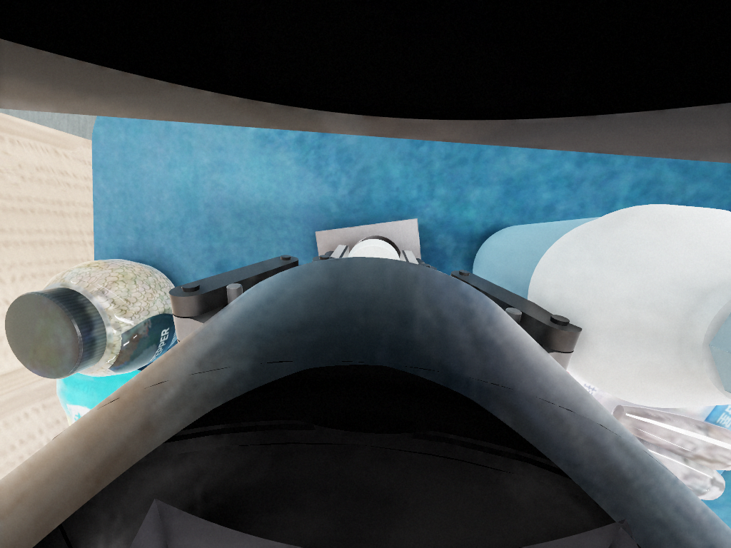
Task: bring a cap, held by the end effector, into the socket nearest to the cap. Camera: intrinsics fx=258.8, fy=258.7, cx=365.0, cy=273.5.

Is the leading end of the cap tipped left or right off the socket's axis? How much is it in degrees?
Unclear from this view: somewhere between 13 deg left and 18 deg right. I'd look again from closer, or from another side.
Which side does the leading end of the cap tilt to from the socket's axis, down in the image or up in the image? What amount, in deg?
Hard to tell from this view: somewhere between 21 deg up and 10 deg down. I'd look again from closer, or from another side.
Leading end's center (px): (373, 265)
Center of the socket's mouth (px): (375, 262)
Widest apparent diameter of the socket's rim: 54 px
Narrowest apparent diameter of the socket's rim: 53 px
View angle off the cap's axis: 17 deg
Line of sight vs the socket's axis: 9 deg
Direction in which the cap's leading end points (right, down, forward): [0.03, -0.32, 0.95]
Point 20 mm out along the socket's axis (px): (372, 266)
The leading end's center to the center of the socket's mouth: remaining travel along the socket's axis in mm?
Hard to tell when looking along the axis: about 0 to 20 mm. A look from the side would help.
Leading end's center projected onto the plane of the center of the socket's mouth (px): (375, 263)
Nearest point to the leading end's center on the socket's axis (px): (373, 264)
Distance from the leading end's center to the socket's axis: 1 mm
